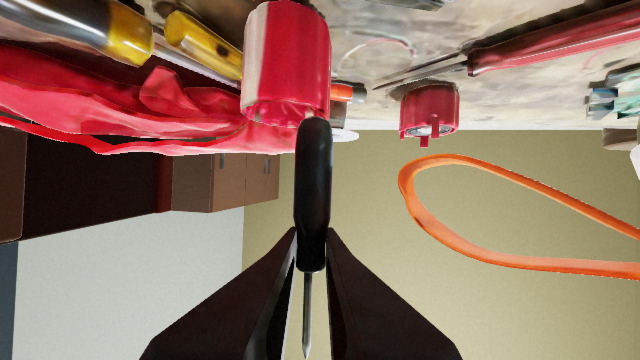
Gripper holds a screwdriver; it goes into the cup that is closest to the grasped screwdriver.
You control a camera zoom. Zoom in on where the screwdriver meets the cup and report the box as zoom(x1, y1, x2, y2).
zoom(180, 10, 470, 300)
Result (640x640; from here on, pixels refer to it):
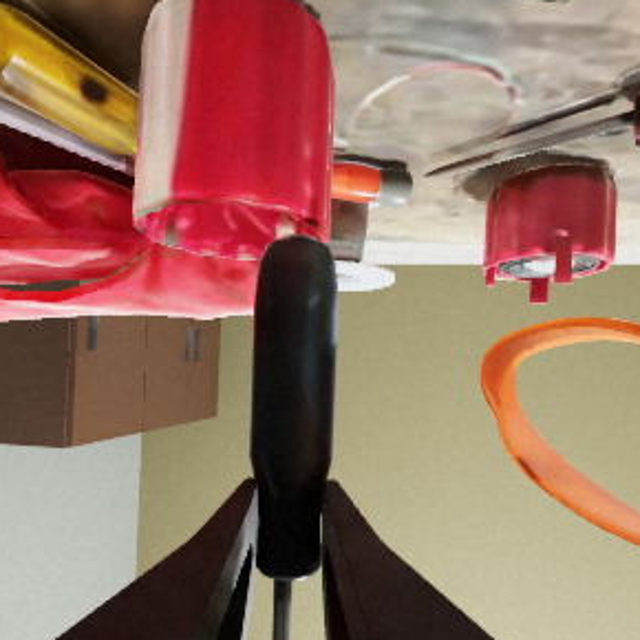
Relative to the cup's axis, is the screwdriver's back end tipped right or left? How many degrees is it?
0.5 deg right
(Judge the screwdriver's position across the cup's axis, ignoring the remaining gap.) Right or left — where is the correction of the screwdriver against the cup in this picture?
Left
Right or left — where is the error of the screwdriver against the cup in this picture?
Right
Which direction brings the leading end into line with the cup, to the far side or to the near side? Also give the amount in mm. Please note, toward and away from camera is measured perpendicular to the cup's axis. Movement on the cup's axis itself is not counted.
9.4 mm to the far side
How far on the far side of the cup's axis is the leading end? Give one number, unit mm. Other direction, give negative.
-9.4
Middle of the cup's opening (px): [234, 235]
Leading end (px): [298, 239]
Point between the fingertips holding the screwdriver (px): [290, 498]
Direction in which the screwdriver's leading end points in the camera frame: [0.03, -1.00, 0.02]
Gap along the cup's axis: 2.8 mm
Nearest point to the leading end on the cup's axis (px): [233, 246]
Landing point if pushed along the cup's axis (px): [299, 228]
